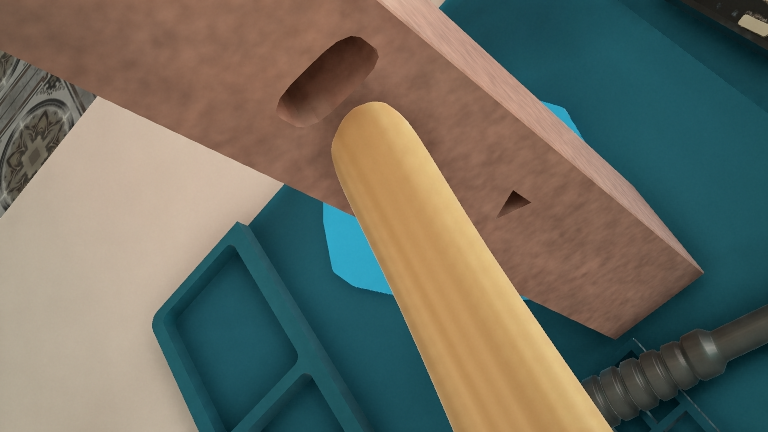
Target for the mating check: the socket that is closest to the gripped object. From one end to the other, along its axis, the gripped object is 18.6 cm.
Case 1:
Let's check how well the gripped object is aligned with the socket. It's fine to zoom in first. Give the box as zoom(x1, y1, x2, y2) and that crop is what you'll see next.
zoom(190, 0, 530, 340)
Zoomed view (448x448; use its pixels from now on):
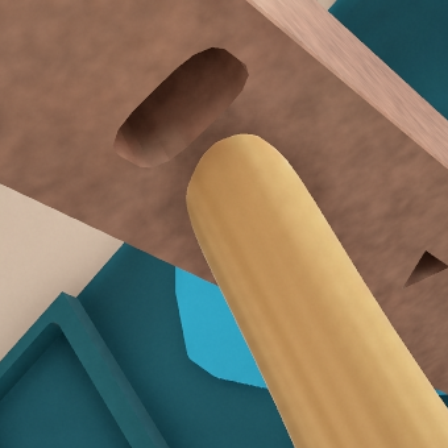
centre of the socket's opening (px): [181, 109]
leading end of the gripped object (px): [217, 154]
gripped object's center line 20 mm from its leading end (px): [303, 311]
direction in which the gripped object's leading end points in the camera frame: [-0.35, -0.68, 0.65]
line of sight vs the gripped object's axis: 43°
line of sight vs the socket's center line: 47°
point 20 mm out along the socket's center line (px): [278, 272]
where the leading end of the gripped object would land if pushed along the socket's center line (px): [199, 124]
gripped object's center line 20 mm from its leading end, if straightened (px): [318, 322]
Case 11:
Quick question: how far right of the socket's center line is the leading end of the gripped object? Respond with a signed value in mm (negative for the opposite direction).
1
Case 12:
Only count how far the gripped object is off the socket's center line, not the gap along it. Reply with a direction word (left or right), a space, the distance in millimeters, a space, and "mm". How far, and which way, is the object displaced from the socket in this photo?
right 1 mm
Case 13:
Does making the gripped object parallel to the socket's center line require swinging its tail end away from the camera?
yes
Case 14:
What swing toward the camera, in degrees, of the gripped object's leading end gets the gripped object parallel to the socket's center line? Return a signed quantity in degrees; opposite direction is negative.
7
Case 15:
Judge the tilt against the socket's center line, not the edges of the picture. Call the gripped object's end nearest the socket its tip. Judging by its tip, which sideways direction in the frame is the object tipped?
Right
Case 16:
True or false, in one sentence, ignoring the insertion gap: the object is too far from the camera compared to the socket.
True, it is too far from the camera.
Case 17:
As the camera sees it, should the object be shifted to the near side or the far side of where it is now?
the near side
